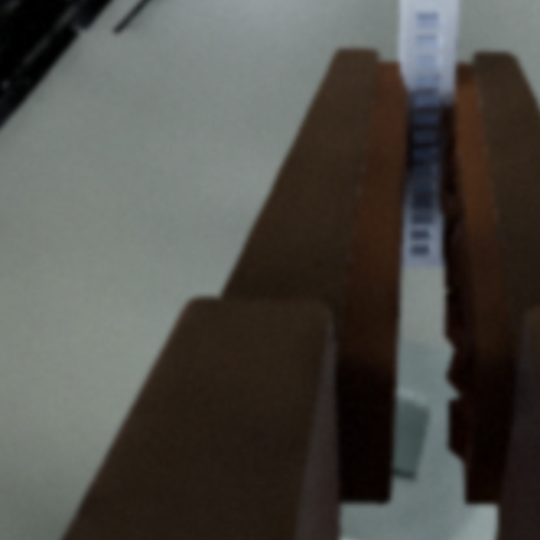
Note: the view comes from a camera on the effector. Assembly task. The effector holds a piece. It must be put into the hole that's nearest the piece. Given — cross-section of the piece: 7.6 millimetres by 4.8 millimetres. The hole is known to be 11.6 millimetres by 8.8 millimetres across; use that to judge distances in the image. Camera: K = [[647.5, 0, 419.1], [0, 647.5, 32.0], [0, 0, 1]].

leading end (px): (419, 243)
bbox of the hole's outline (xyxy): [348, 382, 435, 481]
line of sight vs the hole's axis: 33 degrees
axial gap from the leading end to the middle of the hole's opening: 33.0 mm
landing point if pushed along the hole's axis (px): (412, 432)
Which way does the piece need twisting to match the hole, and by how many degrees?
Clockwise, 18°
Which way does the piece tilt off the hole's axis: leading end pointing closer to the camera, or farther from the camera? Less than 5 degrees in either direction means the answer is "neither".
neither
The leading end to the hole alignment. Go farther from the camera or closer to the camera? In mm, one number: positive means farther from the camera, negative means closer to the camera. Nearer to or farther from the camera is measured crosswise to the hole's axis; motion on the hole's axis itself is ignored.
+0.5
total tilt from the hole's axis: 1 degree
